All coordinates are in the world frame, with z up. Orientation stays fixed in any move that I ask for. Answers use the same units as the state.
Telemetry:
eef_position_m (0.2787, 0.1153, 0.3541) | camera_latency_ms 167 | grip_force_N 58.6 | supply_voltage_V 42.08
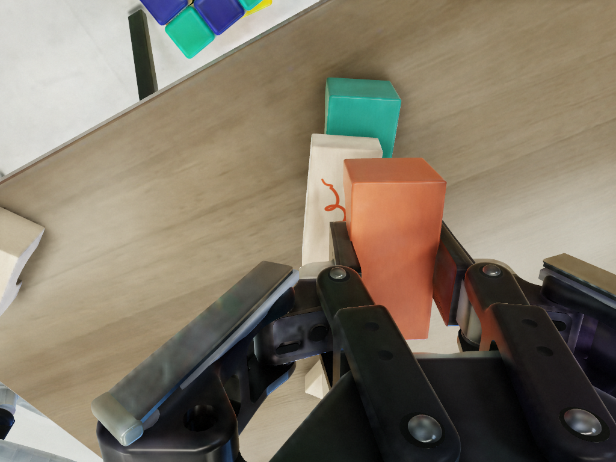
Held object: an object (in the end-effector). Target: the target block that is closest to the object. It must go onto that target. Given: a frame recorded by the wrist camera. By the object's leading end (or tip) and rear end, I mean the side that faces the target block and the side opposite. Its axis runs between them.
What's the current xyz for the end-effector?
(0.2787, 0.1153, 0.3541)

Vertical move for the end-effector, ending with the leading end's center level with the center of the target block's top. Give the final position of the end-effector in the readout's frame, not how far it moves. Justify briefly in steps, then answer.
Now at (0.2787, 0.1153, 0.3541)
Move by (0.0000, 0.0000, -0.0179)
x: 0.2787 + 0.0000 = 0.2787
y: 0.1153 + 0.0000 = 0.1153
z: 0.3541 - 0.0179 = 0.3362
Final answer: (0.2787, 0.1153, 0.3362)
